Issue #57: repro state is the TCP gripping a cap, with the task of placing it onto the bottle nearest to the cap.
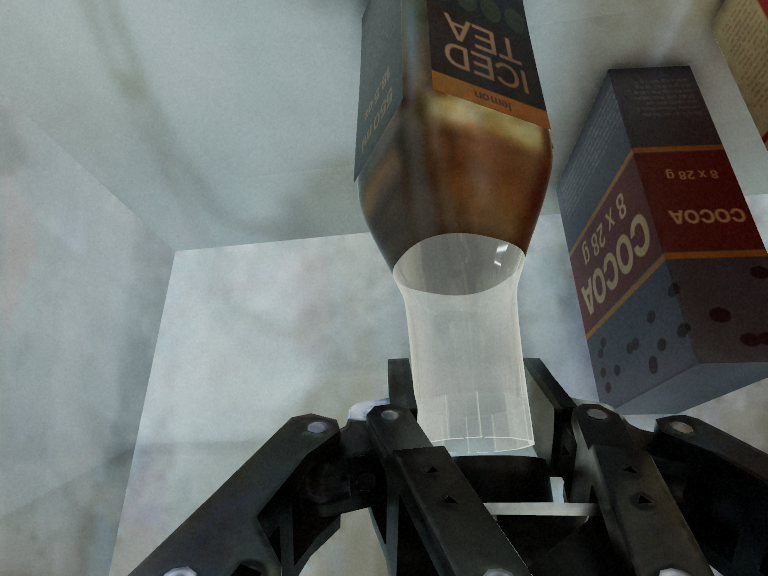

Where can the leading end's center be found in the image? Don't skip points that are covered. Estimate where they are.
[476, 462]
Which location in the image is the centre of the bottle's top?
[474, 446]
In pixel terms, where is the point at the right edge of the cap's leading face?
[547, 461]
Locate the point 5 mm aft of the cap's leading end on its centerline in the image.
[477, 480]
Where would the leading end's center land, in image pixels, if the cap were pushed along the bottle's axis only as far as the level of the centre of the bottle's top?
[474, 446]
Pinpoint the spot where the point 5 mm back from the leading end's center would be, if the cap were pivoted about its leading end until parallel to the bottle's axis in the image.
[477, 480]
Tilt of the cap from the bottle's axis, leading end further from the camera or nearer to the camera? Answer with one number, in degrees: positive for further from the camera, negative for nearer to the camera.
0
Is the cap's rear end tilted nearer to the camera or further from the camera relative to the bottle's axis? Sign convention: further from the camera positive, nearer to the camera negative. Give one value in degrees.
0
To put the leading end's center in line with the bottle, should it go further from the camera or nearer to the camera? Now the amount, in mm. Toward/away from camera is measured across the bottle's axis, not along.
Hard to tell from this view: probably between 9.0 mm nearer and 2.0 mm further. A closer look or another angle would help.
